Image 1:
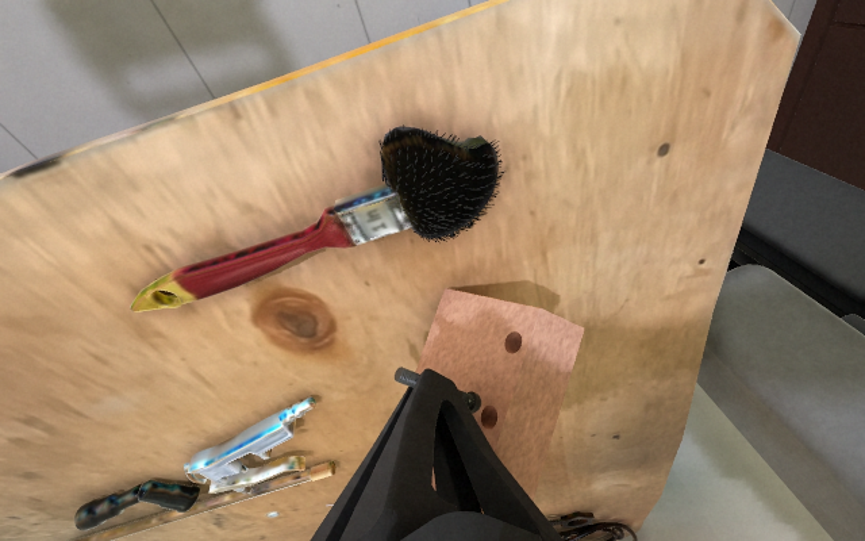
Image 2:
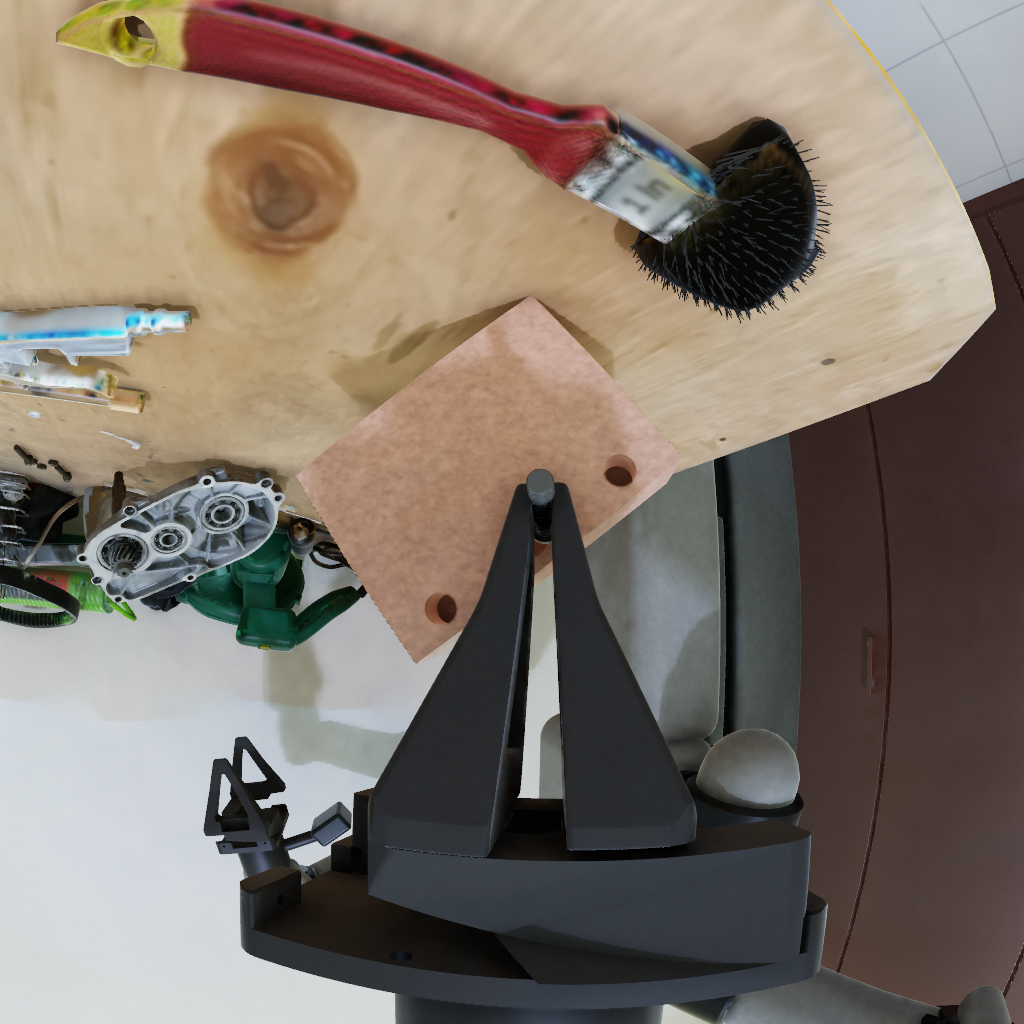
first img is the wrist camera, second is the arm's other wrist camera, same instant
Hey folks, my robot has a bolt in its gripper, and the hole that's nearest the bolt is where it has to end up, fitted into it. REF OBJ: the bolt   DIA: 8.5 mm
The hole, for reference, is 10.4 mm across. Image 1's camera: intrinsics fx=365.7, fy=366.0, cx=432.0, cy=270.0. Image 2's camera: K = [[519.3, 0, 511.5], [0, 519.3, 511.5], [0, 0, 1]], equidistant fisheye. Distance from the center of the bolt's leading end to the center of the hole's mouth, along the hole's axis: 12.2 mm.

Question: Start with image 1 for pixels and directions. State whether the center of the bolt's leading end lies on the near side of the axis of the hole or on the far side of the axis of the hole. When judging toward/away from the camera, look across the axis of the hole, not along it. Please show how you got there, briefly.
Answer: Leading end at x=476, y=404, hole at x=489, y=417
Gap along the axis ≈ 12.2 mm
Pushed straight in, it lands at x=496, y=408
Its miss has a component of 5.8 px to the near side
Scale that way ≈ 1.63 px/mm
Offset = 5.8 / 1.63 = 3.6 mm
Answer: Near side
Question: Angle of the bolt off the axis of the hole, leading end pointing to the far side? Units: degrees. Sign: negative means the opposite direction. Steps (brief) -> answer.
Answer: If it were straight, the bolt would be seen about 47° from end-on
It's seen about 49° from end-on
Its back end leans 49 - 47 = 2° to the far side, so its leading end points to the near side
Answer: -2
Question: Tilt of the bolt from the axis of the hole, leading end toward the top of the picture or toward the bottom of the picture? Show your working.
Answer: Leading end at x=476, y=404
30 mm back along its center line: x=421, y=382
If it were straight, that would be at x=420, y=391
The difference has a component of 8.8 px toward the top of the picture
At about 2.69 px/mm, that's 8.8 / 2.69 = 3.3 mm
Its back end leans asin(3.3 / 30) = 6° that way, so its leading end points toward the bottom of the picture
Answer: Down
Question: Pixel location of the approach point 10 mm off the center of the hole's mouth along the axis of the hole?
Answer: x=472, y=413
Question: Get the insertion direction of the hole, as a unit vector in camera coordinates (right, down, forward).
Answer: [0.79, 0.35, 0.51]
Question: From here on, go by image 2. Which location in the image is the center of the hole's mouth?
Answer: x=530, y=539
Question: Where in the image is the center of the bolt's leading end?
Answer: x=545, y=530
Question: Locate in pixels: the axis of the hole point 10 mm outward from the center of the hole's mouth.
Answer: x=527, y=535
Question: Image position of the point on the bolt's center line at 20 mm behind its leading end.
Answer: x=543, y=510
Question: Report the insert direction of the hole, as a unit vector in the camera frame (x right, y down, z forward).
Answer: [0.13, 0.18, 0.97]
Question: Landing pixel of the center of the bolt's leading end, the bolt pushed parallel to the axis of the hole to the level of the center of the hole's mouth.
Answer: x=548, y=536
